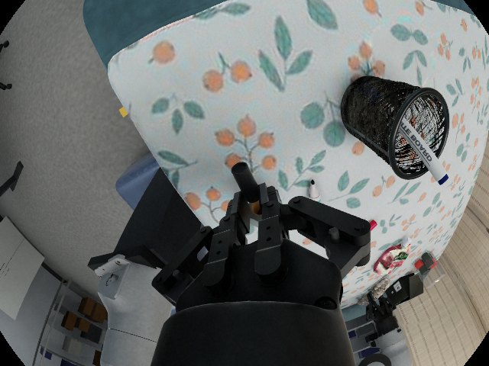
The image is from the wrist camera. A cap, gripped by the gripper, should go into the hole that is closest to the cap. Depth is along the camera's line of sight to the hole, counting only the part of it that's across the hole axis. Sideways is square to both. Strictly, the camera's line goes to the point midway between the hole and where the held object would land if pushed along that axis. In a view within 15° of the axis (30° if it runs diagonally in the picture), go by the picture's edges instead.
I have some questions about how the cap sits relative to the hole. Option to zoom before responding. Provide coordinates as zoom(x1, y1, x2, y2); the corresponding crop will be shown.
zoom(210, 140, 310, 240)
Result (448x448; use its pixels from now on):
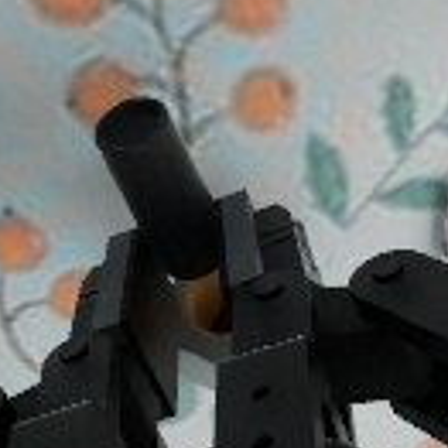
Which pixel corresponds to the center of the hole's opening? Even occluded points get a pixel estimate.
(223,299)
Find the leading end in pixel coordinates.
(194,250)
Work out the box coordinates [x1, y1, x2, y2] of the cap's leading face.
[159, 220, 231, 281]
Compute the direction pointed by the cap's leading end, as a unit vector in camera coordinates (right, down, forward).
[0.33, 0.63, 0.70]
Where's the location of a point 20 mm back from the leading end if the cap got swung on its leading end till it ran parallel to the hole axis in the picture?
(169,205)
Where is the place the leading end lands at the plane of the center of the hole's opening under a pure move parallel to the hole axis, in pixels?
(216,288)
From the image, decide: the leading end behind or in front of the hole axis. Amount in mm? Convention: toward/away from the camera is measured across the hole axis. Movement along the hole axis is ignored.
3.2 mm behind
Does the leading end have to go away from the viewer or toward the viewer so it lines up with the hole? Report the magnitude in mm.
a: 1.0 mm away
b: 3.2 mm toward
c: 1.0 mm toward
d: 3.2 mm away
b
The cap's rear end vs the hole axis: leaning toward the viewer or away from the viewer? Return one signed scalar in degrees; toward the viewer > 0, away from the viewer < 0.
-13
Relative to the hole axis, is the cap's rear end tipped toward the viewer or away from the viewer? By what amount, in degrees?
13° away
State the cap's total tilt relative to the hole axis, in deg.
13
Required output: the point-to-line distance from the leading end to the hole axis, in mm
3.2
